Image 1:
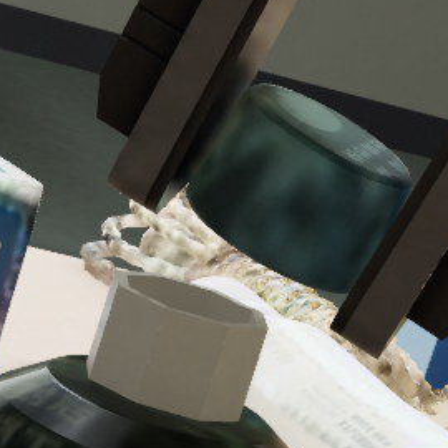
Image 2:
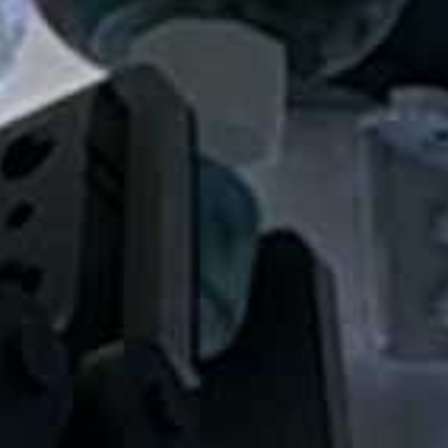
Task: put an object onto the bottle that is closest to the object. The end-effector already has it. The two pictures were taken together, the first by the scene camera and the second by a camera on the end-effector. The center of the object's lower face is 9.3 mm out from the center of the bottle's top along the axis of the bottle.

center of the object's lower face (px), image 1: [268, 242]
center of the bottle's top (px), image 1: [191, 299]
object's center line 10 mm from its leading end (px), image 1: [310, 170]
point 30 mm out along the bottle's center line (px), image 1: [268, 58]
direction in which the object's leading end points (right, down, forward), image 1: [-0.49, 0.84, 0.22]
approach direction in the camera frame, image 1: [-0.30, 0.94, 0.16]
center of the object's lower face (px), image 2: [157, 198]
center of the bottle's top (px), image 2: [201, 144]
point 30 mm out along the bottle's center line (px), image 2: [179, 392]
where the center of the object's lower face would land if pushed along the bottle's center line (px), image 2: [164, 124]
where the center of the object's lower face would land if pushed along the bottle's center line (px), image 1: [244, 316]
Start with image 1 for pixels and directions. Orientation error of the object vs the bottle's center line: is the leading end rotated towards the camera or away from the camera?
away
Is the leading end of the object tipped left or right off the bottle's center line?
left
